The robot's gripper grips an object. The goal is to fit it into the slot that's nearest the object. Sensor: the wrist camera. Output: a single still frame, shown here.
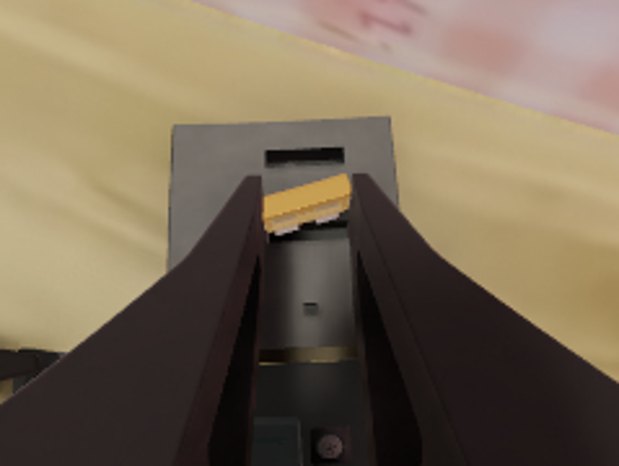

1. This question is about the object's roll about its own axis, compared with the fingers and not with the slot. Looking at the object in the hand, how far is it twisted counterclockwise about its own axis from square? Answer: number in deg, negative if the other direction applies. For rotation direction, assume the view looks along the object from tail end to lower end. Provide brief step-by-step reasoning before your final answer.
Across its lower end, its midline runs from (276, 234) to (337, 216)
Square in the fingers, that would run from (275, 226) to (339, 224)
So it's rolled about 16° counterclockwise
Answer: 16
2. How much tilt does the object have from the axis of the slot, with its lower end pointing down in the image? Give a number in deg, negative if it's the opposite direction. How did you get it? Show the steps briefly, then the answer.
Lower end at (307, 225)
10 mm back along its center line: (305, 210)
If it were straight, that would be at (306, 217)
The difference has a component of 7.1 px up in the image
At about 4.72 px/mm, that's 7.1 / 4.72 = 1.5 mm
Its tail end leans asin(1.5 / 10) = 9° that way, so its lower end points down in the image
Answer: 9
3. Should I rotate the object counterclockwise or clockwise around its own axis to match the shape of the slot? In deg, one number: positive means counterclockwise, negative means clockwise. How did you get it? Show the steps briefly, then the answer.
Across its lower end, its midline runs from (276, 234) to (337, 216)
Matched to the slot, that would run from (275, 227) to (338, 223)
So it's rolled about 15° counterclockwise
Answer: -15
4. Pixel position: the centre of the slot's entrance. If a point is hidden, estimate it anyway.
(307, 231)
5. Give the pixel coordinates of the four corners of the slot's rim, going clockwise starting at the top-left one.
(265, 224), (348, 220), (349, 238), (266, 242)
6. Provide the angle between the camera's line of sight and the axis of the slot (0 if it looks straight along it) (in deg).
9°
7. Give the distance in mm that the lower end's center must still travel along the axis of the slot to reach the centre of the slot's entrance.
Hard to tell when looking along the axis: probably 0 to 12 mm. A side view would help.
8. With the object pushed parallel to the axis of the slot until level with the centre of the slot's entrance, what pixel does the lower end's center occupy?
(307, 229)
